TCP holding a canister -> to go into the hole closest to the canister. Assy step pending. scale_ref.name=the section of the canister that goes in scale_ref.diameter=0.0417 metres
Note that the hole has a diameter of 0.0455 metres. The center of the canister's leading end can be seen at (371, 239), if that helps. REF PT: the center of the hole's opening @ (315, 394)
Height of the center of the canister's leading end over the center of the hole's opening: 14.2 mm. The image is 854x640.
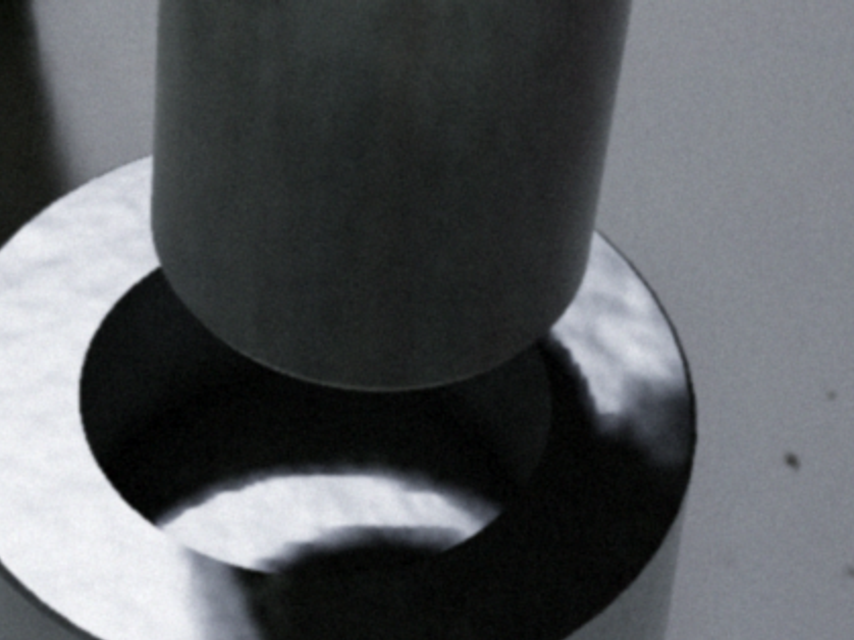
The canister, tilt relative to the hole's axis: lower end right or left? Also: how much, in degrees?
left, 1.1°
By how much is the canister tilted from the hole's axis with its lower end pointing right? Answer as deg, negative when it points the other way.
-1.1
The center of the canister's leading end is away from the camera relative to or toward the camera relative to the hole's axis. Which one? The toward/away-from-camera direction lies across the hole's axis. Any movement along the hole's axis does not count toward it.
away
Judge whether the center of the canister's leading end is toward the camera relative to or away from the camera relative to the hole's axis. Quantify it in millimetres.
away, 7 mm
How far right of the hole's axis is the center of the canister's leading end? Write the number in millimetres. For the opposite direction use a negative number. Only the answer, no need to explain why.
5
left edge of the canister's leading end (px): (157, 225)
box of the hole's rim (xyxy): [78, 226, 551, 576]
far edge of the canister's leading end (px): (378, 89)
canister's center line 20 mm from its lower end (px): (384, 88)
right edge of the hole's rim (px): (551, 407)
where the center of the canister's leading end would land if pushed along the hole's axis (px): (365, 341)
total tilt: 1.3°
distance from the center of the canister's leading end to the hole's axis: 9 mm
